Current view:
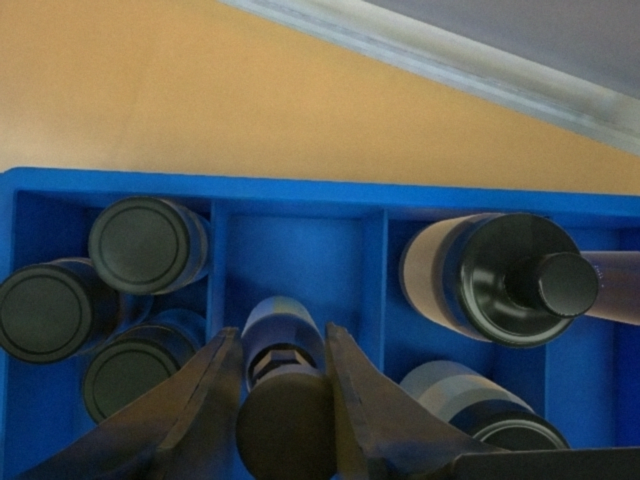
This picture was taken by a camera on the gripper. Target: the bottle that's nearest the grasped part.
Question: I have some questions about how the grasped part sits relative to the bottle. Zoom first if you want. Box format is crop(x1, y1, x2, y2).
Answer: crop(180, 270, 390, 480)
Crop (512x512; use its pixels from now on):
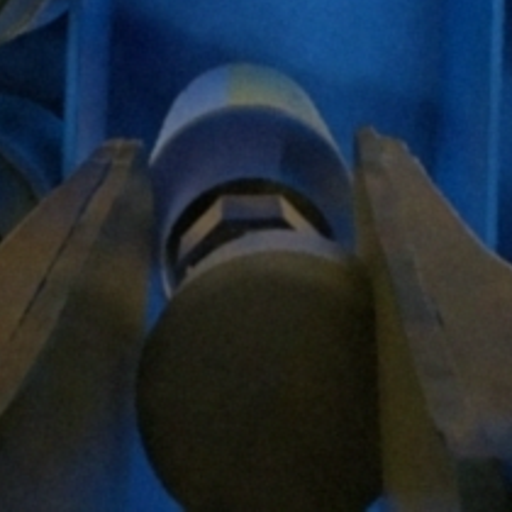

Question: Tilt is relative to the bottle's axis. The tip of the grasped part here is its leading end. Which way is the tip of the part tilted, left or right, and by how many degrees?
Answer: Right, 4 degrees

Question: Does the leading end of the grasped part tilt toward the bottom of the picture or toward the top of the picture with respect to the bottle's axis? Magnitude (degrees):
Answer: down, 6°

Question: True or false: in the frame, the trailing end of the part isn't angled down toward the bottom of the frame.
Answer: True

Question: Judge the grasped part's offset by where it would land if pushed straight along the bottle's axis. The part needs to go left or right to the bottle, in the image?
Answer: Left

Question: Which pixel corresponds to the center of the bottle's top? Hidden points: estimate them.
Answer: [252, 294]

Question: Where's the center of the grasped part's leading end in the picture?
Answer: [281, 356]

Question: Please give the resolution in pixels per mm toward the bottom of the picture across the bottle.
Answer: 7.7

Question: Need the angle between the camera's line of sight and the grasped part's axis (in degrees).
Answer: 11°

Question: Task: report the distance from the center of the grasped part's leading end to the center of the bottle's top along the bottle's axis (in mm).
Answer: 27.0 mm

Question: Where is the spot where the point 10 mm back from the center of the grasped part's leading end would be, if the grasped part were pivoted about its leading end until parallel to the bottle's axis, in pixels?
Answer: [285, 387]

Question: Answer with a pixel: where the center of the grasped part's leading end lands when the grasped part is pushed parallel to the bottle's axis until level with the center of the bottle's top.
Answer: [272, 290]

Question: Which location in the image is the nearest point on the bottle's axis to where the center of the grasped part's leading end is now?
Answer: [257, 361]
